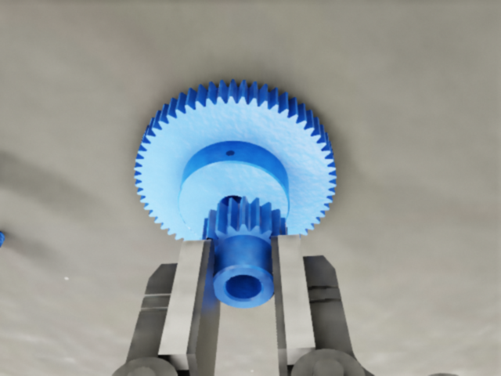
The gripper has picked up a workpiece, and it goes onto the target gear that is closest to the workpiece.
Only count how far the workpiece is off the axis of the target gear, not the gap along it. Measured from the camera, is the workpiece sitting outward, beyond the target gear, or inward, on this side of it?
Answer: Inward

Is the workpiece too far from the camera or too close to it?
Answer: Too close to the camera, by 7.6 mm.

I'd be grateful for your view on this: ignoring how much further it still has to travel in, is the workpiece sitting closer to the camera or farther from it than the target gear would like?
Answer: closer

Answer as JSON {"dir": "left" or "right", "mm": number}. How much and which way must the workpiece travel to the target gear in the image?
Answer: {"dir": "left", "mm": 3.6}
